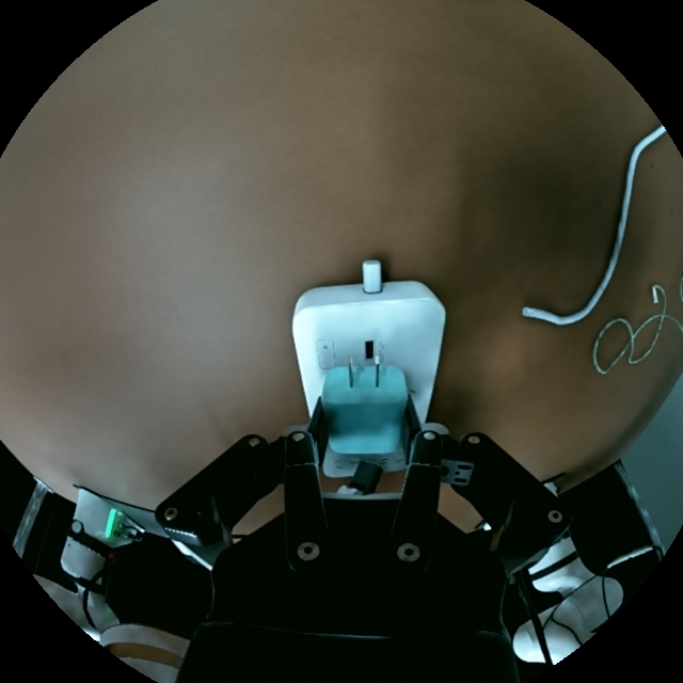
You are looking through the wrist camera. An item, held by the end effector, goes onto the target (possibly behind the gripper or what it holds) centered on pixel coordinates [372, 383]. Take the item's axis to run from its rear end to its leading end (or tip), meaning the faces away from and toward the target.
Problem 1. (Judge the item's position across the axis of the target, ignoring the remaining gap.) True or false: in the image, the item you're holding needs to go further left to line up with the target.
False

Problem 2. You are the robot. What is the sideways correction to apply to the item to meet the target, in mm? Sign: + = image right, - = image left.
+5.8 mm

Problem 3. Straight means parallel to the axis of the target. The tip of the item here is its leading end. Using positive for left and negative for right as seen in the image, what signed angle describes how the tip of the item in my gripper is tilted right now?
-7.2°

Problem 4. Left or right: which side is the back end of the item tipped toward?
Left

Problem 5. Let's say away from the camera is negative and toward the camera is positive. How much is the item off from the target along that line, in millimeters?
+4.6 mm

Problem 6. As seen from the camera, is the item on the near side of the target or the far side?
near
